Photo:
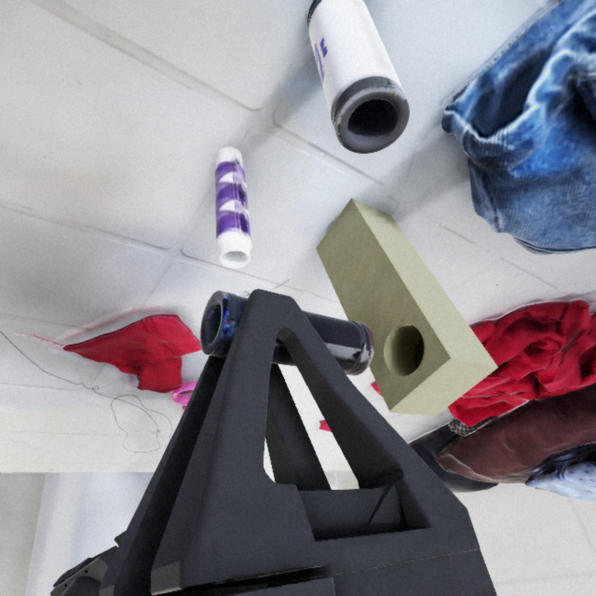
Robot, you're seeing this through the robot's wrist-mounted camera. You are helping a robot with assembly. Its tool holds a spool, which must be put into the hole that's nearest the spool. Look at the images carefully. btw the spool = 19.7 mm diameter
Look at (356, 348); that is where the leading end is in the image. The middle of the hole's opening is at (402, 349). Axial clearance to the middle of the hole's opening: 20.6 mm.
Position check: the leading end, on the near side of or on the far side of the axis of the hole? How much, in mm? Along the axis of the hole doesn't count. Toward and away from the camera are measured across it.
far side, 3.4 mm
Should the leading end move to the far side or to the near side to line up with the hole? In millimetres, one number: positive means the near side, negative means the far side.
3.4
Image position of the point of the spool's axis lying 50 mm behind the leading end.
(233, 326)
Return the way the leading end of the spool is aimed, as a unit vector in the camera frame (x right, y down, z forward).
[0.83, 0.20, 0.51]
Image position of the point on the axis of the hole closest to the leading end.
(364, 342)
